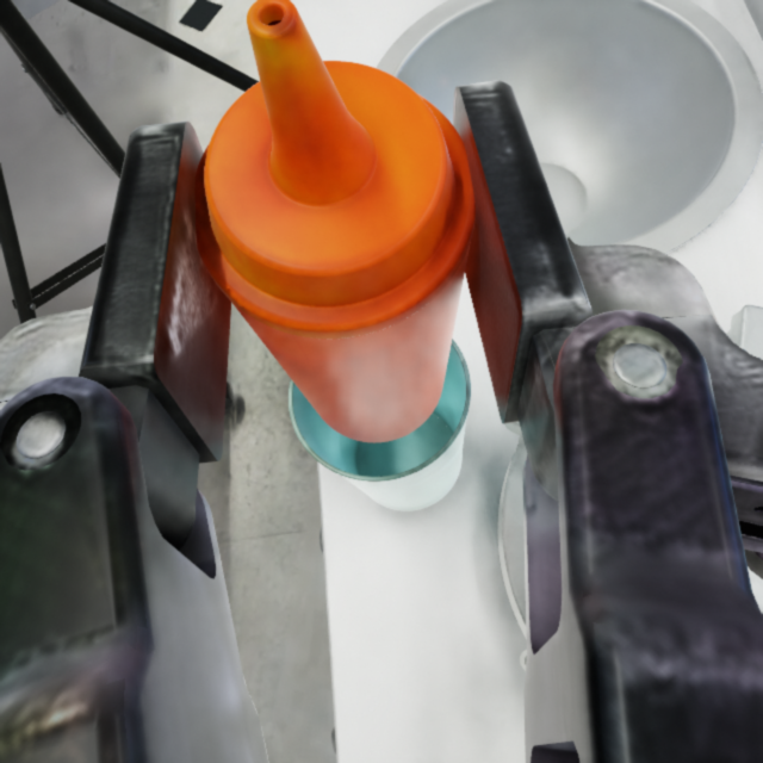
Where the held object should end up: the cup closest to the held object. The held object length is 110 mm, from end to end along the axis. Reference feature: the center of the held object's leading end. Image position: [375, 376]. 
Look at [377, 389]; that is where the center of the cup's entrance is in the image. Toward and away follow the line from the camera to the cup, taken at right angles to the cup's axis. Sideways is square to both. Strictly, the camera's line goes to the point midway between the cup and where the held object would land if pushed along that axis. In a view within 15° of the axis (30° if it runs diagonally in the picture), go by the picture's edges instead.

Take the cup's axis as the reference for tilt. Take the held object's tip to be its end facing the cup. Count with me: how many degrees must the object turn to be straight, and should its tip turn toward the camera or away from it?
8 degrees, toward the camera.
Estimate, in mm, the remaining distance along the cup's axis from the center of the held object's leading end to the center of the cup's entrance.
4 mm
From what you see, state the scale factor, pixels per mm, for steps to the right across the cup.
3.9
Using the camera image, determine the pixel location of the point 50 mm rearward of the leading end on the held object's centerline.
[357, 300]
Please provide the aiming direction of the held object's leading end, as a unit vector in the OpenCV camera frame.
[0.05, 0.25, 0.97]
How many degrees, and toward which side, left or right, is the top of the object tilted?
2 degrees, right
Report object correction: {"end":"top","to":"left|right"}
{"end":"top","to":"left"}
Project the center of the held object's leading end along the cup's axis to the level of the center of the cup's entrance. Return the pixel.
[378, 382]
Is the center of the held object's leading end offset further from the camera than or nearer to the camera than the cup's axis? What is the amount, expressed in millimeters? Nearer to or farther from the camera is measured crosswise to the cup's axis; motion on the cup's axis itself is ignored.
further, 2 mm
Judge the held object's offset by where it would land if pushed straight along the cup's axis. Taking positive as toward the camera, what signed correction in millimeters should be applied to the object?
+2 mm
